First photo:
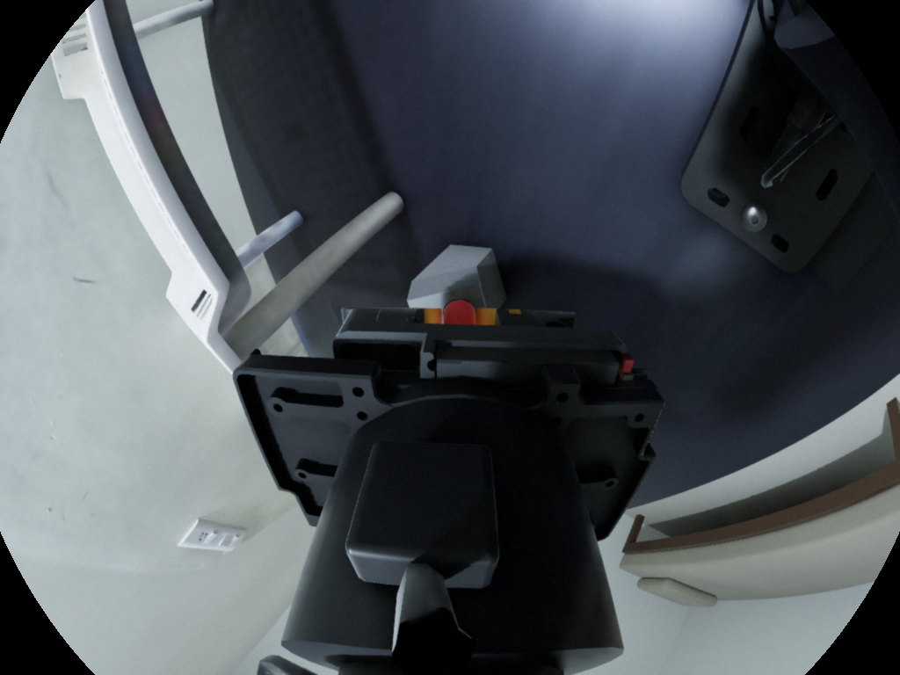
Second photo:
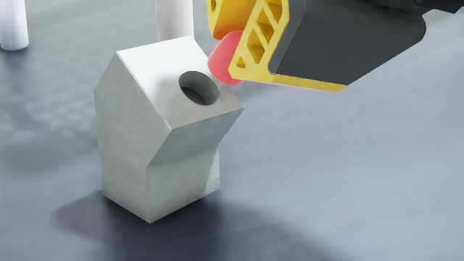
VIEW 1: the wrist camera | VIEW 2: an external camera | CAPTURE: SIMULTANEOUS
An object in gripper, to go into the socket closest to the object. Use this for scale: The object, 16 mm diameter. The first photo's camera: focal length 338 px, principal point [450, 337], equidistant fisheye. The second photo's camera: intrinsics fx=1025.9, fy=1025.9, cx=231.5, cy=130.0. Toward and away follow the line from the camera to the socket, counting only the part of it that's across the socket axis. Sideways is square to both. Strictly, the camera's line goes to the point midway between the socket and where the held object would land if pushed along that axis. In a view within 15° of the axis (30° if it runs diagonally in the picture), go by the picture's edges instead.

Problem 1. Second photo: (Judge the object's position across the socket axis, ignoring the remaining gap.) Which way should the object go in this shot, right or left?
It should go left.
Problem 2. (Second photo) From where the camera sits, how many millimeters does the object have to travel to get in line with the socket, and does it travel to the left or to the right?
4.5 mm, to the left
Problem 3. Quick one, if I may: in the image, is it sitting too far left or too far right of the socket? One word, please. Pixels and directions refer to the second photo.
right
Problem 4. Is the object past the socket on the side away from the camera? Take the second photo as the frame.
Yes
